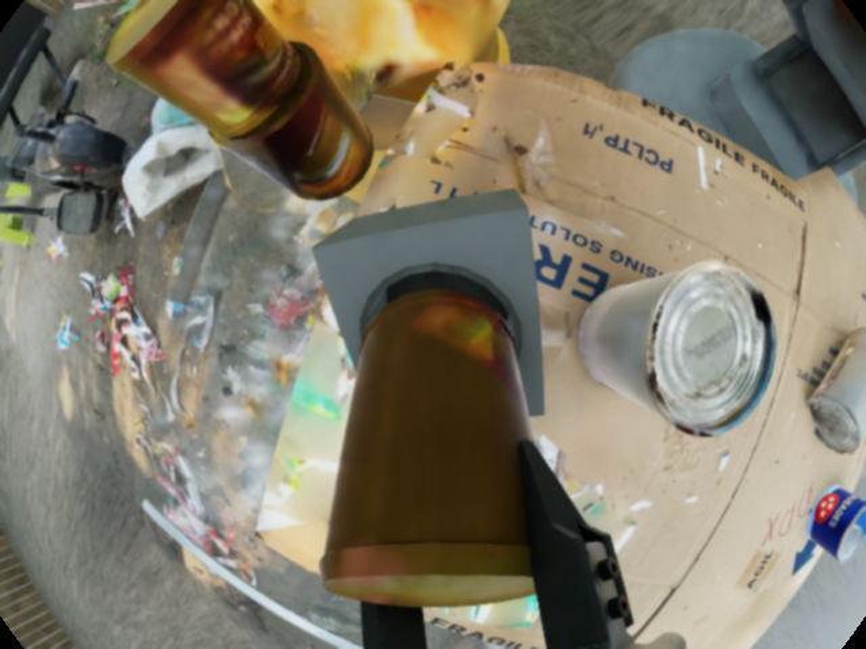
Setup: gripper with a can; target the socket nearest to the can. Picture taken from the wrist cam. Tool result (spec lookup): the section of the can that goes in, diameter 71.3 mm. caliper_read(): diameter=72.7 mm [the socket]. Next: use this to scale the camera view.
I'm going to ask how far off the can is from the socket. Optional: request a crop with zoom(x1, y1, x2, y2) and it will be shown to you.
zoom(150, 160, 620, 630)
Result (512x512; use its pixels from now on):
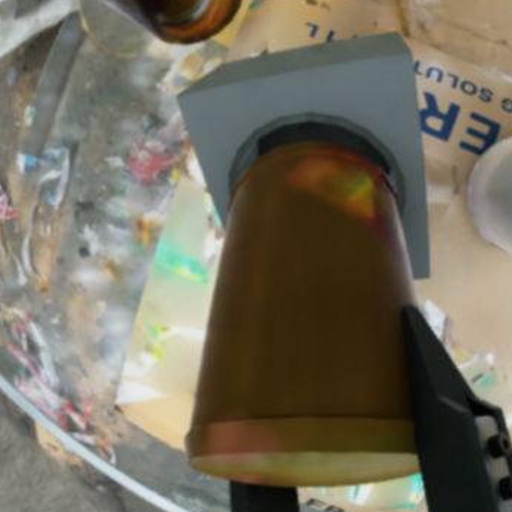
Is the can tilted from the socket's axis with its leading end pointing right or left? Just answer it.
left
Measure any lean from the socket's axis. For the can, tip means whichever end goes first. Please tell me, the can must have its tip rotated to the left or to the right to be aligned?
To the right.
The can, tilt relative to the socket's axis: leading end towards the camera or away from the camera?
towards
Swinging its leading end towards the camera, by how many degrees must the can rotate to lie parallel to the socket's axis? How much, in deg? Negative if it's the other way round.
-8
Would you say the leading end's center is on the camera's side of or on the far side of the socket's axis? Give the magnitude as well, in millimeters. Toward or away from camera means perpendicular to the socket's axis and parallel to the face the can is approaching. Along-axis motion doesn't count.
far side, 0.2 mm
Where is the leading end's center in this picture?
(313, 209)
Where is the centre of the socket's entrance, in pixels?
(315, 198)
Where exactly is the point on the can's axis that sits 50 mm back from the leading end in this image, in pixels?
(315, 308)
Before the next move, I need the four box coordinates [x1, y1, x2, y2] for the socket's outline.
[236, 121, 397, 260]
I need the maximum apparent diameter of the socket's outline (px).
161 px
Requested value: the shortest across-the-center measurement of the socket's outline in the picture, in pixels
136 px
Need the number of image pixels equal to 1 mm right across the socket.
2.3
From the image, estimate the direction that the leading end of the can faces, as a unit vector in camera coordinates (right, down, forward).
[0.00, -0.62, 0.78]
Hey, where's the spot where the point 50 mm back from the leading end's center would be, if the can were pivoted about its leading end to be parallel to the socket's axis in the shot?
(296, 293)
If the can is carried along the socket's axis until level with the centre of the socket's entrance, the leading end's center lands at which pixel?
(316, 199)
